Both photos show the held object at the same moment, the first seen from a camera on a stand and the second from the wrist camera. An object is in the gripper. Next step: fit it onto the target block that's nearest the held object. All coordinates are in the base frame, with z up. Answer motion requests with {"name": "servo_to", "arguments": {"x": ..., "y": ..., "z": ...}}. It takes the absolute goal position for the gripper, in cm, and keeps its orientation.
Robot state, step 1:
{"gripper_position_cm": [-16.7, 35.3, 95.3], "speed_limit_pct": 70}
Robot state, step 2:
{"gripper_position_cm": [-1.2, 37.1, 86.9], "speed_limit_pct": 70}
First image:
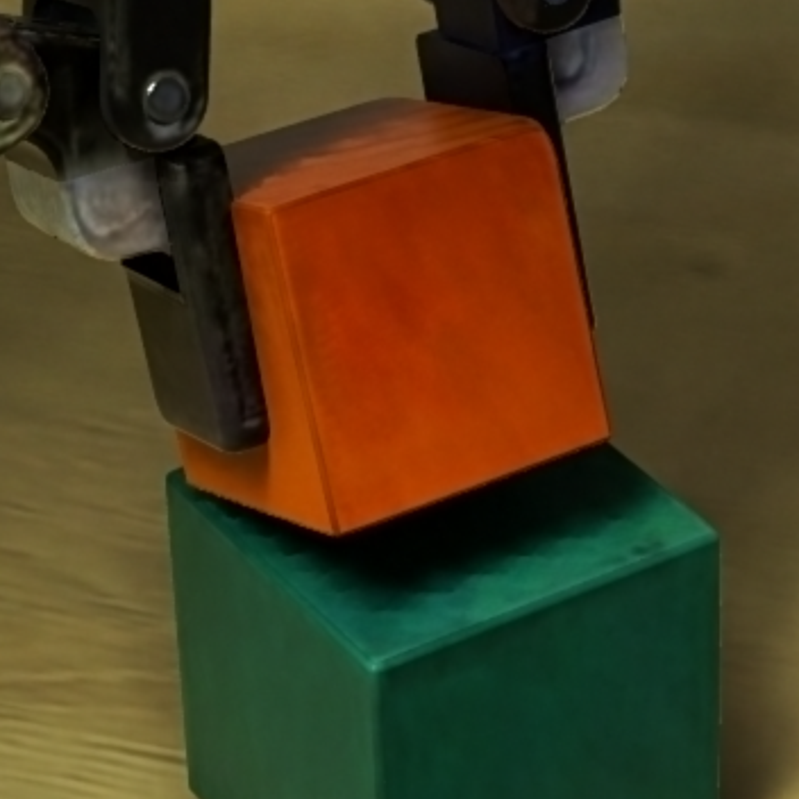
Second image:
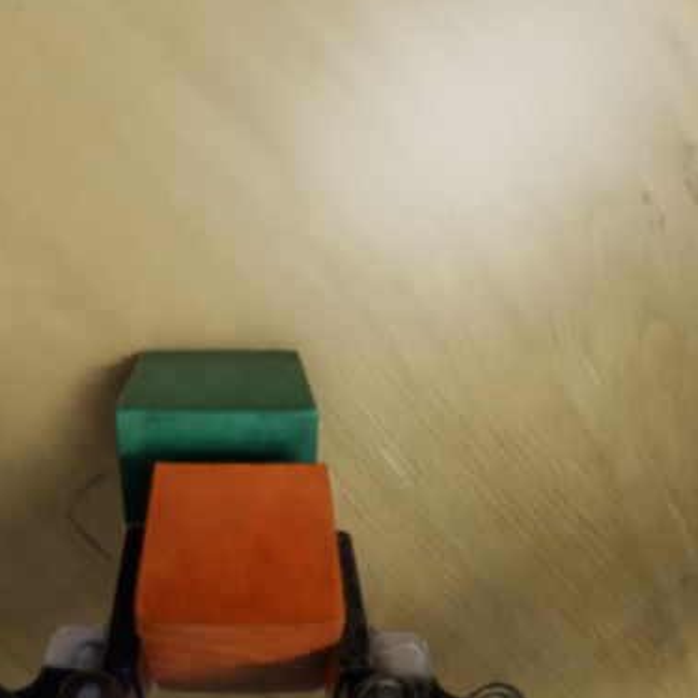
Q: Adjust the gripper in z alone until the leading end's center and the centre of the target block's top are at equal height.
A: {"name": "servo_to", "arguments": {"x": -1.2, "y": 37.1, "z": 86.1}}
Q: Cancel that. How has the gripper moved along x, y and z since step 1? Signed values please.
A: [15.5, 1.8, -8.4]
